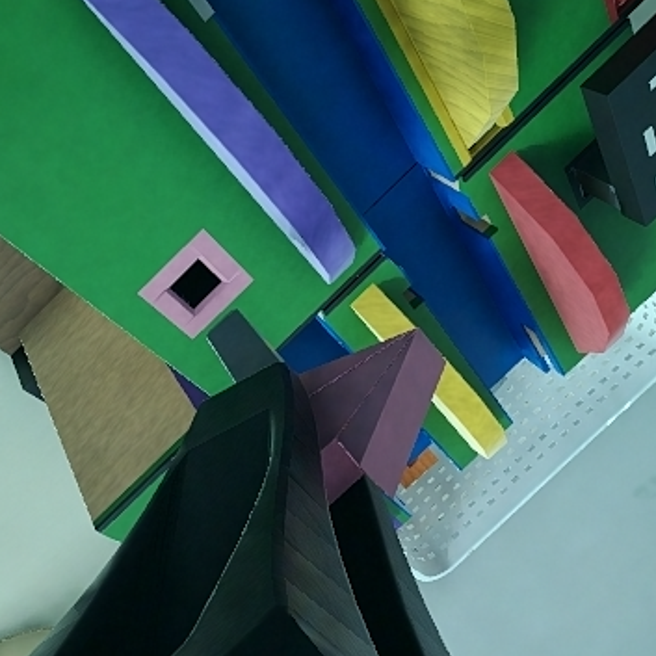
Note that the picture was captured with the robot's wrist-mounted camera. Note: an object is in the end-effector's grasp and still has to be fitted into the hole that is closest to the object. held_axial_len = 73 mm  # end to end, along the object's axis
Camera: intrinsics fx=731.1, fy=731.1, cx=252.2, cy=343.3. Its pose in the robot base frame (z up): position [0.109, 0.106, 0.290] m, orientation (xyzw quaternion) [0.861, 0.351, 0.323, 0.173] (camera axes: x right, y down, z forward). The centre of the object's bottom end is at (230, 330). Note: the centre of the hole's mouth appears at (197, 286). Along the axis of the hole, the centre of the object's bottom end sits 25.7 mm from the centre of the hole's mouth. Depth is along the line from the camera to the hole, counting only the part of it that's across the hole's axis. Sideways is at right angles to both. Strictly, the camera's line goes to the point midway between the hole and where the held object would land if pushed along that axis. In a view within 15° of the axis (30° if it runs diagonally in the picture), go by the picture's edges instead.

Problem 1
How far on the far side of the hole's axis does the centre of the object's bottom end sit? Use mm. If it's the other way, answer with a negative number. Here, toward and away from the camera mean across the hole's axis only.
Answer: -3
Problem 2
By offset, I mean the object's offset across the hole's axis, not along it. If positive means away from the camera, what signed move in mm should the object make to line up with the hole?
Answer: +3 mm
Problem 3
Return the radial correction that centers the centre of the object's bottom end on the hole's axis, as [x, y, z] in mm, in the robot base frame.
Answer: [3.0, 0.2, 0.0]
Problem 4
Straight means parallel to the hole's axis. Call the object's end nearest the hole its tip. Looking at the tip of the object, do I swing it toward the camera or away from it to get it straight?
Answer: Toward
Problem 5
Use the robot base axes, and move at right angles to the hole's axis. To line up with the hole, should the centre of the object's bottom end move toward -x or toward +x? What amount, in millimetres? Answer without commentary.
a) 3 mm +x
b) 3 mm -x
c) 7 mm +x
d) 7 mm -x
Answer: a
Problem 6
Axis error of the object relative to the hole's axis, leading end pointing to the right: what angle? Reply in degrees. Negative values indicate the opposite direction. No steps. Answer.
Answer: 1
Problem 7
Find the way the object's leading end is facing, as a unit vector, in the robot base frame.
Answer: [0.25, -0.01, -0.97]
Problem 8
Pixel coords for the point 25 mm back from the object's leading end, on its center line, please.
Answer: (261, 373)
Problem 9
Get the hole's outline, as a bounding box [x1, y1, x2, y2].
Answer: [167, 256, 227, 314]
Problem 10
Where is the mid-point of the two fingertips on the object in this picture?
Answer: (283, 421)
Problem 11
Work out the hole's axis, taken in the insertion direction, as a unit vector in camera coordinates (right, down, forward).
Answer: [-0.44, -0.53, 0.73]
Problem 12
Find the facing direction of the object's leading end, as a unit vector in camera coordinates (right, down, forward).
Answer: [-0.30, -0.38, 0.88]
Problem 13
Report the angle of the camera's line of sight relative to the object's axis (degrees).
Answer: 27
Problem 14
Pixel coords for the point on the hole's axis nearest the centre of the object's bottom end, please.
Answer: (237, 335)
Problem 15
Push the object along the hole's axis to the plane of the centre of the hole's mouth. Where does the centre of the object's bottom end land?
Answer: (190, 280)
